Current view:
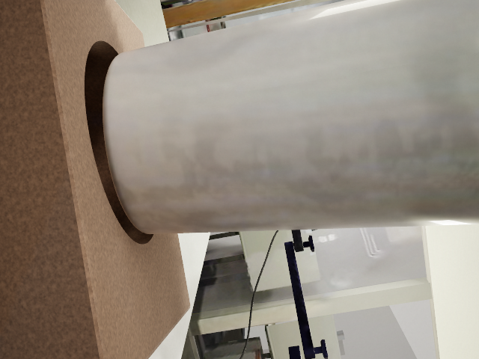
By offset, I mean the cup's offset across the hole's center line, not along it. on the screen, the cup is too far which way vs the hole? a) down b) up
a

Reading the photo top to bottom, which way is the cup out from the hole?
Toward the bottom

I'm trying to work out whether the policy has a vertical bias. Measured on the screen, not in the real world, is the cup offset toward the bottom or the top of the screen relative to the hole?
Bottom

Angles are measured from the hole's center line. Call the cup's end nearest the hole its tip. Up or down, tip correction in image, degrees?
Down 4°

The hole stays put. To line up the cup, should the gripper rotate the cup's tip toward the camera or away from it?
Rotate the tip 2° toward the camera.

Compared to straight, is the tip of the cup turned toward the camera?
No

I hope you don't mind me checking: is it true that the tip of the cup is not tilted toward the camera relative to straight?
Yes
